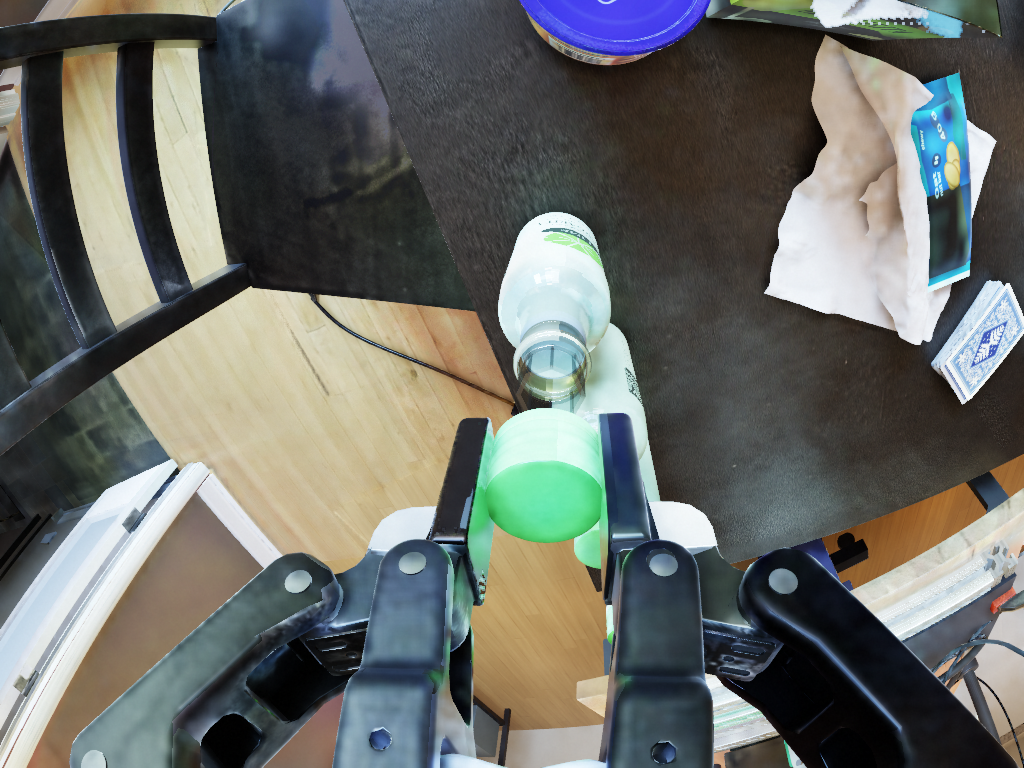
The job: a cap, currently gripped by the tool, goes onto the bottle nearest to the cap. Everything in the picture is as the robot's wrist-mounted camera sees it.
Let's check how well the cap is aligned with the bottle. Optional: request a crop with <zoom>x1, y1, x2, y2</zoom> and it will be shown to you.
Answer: <zoom>400, 200, 700, 500</zoom>
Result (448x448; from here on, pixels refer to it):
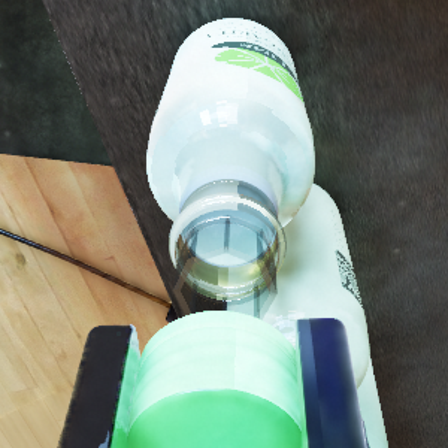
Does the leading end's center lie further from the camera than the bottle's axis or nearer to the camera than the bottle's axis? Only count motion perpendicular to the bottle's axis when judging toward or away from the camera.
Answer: nearer
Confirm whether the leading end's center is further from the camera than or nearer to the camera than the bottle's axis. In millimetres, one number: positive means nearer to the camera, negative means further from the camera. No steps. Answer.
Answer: 4.8
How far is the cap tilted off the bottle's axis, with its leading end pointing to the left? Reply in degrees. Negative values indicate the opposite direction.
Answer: 0
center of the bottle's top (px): (225, 292)
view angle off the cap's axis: 40°
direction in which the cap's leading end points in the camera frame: [0.09, -0.53, 0.84]
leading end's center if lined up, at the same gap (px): (219, 398)
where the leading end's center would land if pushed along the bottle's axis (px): (225, 271)
